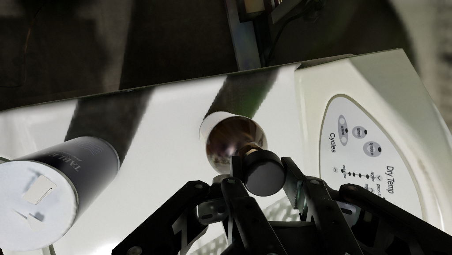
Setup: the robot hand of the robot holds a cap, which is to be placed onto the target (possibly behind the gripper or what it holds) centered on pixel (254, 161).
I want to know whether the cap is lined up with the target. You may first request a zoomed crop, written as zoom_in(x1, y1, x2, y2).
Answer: zoom_in(210, 110, 310, 210)
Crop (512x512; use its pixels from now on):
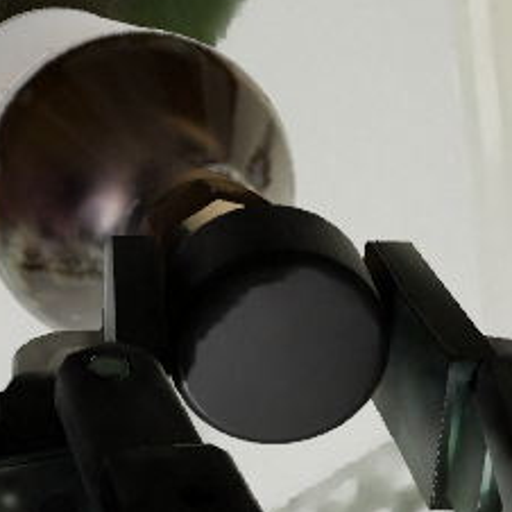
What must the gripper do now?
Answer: Swing the cap's back end 10 deg right and 12 deg up in the image, pivoting on its leading end. Then slide it straight on.
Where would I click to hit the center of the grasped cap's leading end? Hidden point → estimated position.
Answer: [263, 298]
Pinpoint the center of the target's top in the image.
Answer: [225, 266]
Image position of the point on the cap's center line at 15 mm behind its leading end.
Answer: [280, 354]
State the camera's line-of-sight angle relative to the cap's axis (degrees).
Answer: 31 deg
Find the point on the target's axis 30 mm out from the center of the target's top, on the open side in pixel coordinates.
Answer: [294, 325]
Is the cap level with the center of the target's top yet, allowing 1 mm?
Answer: No
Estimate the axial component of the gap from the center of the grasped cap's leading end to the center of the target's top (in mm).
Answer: 17.9 mm
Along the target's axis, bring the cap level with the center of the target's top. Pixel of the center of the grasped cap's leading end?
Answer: [225, 265]
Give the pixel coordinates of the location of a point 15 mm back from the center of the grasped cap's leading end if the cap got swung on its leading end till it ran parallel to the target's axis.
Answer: [301, 331]
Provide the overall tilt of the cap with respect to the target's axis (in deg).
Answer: 16 deg
